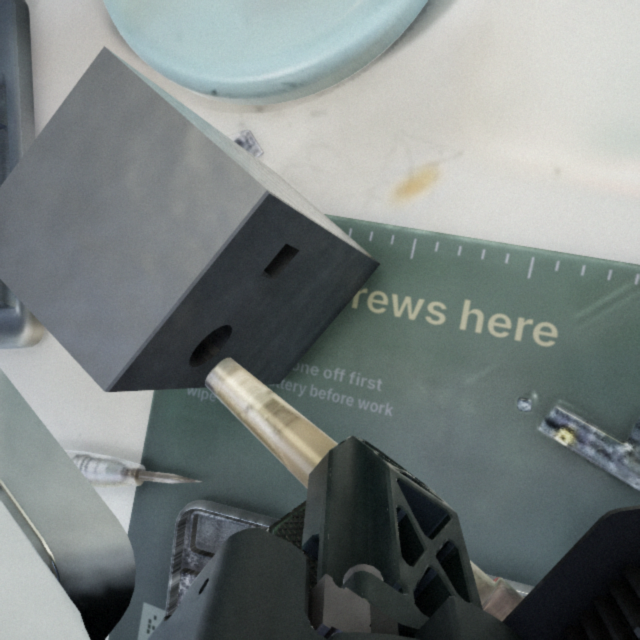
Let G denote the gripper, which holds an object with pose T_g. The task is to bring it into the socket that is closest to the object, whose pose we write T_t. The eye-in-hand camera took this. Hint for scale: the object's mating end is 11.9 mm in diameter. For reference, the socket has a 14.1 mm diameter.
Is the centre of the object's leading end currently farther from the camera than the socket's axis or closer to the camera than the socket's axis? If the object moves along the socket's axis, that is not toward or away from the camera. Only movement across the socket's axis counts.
Closer
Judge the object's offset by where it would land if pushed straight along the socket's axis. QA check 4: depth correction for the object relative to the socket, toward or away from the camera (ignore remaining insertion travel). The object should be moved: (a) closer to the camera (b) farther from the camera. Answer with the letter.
b
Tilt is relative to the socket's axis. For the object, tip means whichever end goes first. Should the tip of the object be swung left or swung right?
It should be swung right.
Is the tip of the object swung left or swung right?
It's swung left.
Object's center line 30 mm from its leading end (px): x=309, y=454
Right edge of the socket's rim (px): x=231, y=326
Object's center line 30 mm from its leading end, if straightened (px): x=304, y=459
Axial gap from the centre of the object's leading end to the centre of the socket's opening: 8 mm
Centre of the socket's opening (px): x=210, y=346
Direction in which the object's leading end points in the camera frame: [-0.74, -0.63, 0.23]
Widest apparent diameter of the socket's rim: 57 px
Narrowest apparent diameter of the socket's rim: 20 px
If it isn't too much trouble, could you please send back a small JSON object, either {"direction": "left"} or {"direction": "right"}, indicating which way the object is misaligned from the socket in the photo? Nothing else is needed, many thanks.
{"direction": "left"}
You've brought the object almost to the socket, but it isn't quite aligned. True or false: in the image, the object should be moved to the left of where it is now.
False
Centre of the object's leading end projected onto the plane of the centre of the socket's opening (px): x=196, y=350
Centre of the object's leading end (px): x=217, y=371
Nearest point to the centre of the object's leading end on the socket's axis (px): x=231, y=366
